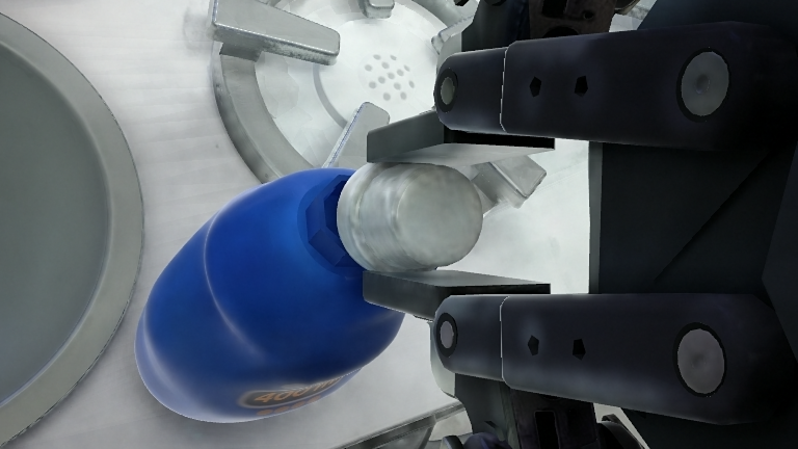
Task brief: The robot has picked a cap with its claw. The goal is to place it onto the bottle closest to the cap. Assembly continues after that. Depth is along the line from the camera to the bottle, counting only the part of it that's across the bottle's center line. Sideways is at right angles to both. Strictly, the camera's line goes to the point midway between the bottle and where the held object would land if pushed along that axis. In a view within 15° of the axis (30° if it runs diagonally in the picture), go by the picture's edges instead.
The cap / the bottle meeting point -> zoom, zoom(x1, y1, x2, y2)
zoom(290, 70, 520, 300)
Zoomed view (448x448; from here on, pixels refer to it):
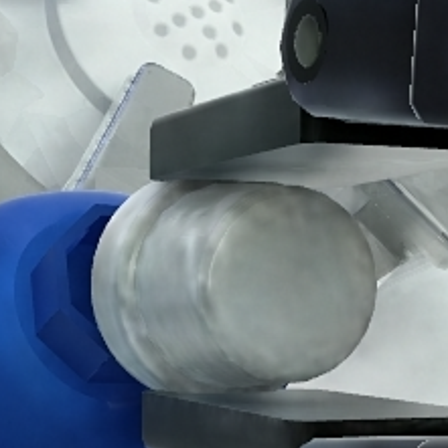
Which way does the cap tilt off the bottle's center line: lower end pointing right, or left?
Left
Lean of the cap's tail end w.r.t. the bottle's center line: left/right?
Right
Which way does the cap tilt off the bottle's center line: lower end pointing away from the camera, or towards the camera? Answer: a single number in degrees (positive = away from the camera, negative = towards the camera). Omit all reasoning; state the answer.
16
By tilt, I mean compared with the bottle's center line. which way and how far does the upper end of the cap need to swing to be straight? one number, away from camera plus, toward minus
+16°
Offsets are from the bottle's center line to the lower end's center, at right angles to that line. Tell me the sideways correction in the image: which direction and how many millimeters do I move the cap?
Left, 5.4 mm
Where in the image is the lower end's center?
(197, 285)
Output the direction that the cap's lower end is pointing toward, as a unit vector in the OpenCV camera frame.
[-0.41, 0.01, 0.91]
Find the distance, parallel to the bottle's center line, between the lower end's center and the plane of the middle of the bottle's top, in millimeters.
6.3 mm
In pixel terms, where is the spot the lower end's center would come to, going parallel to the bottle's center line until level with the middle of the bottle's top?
(175, 307)
